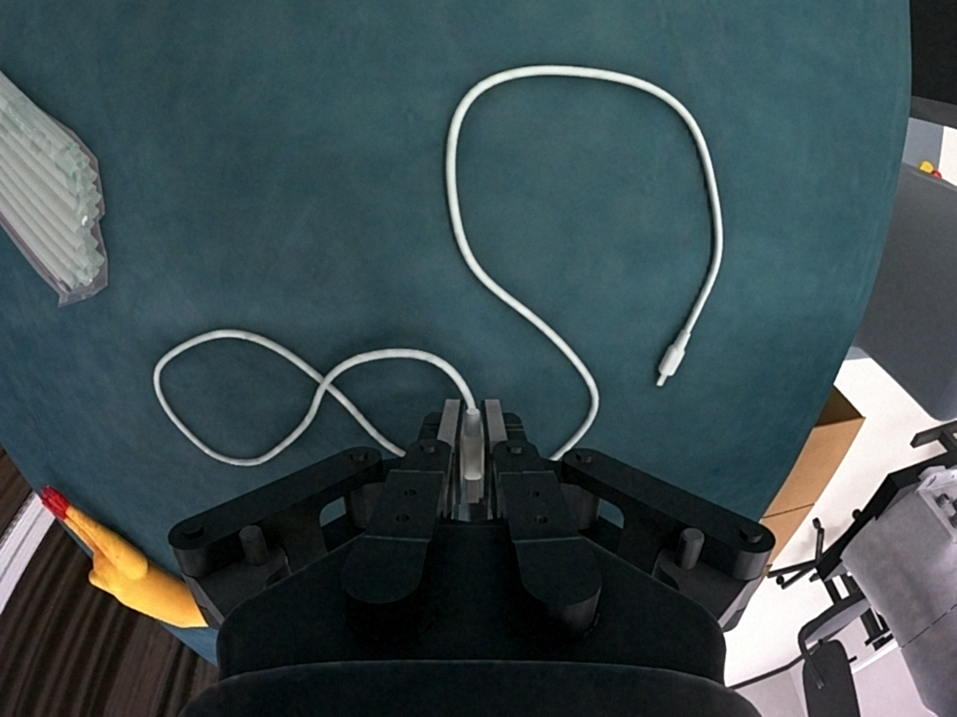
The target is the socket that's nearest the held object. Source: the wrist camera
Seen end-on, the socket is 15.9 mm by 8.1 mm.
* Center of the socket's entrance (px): (479,514)
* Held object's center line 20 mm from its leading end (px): (472,450)
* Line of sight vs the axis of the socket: 36.8°
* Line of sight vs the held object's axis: 45.3°
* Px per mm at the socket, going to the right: 2.5
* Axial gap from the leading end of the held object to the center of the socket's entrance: 14 mm
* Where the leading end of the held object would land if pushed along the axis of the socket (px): (472,513)
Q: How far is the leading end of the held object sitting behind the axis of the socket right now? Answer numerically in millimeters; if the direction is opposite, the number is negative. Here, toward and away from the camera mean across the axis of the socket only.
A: 0
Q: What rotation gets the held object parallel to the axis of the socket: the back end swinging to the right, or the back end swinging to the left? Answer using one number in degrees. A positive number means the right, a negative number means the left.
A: -0.9
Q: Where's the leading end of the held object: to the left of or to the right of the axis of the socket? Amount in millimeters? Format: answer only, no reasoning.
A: Left, 3 mm
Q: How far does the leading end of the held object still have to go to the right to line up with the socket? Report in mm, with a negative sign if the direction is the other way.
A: +3
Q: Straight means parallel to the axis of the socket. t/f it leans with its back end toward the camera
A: false
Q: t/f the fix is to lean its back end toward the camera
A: true
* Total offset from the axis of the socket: 3 mm
